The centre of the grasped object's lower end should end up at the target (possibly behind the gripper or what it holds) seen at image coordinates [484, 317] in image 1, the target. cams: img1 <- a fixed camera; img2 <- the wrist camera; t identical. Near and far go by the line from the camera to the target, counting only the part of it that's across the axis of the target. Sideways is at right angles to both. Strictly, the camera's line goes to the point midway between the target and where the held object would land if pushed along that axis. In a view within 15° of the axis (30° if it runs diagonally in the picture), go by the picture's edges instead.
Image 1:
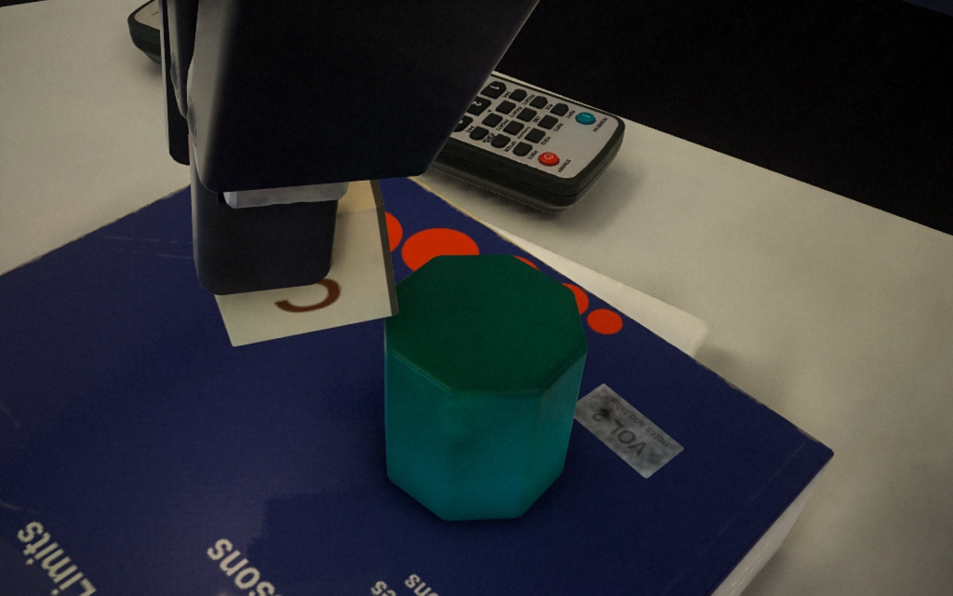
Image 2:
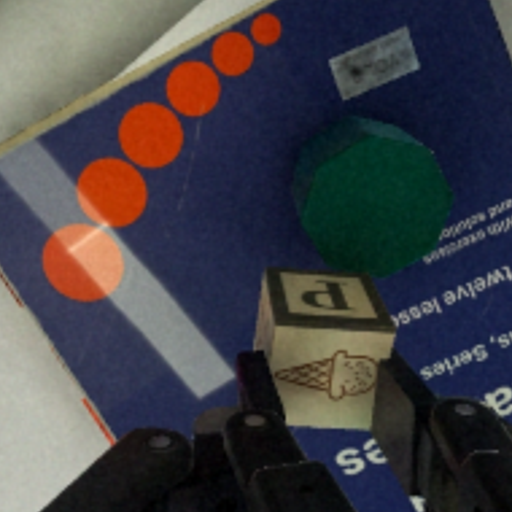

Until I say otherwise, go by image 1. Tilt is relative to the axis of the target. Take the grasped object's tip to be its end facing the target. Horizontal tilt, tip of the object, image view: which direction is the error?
Right

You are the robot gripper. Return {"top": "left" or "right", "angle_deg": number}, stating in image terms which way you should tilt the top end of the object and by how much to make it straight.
{"top": "right", "angle_deg": 5.2}

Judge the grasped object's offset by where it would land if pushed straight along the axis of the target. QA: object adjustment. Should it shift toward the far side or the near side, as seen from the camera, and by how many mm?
Near side, 9 mm

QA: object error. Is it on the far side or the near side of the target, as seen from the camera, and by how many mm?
Far side, 9 mm

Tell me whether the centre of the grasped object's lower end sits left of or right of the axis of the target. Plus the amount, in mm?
Left, 34 mm

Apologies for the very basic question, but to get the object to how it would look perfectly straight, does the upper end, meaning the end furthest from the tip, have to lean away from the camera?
Yes

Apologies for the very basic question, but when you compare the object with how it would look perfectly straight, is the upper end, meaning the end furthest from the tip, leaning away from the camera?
No

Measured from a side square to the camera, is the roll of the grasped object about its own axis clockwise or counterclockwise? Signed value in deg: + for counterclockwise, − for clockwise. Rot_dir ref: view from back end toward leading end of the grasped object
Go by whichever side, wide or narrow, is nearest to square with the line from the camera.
-2.9
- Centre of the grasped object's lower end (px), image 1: (307, 275)
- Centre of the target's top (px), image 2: (377, 210)
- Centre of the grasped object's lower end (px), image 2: (308, 317)
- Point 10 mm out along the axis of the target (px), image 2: (384, 221)
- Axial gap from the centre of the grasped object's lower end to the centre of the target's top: 3 mm
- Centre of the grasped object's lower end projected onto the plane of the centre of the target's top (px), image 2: (307, 313)
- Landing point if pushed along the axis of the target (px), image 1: (308, 287)

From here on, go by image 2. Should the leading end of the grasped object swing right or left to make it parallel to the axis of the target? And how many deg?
Right, 1.5 deg

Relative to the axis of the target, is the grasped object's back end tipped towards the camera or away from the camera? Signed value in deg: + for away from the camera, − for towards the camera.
+7.7

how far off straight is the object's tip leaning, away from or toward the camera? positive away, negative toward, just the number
-7.7°
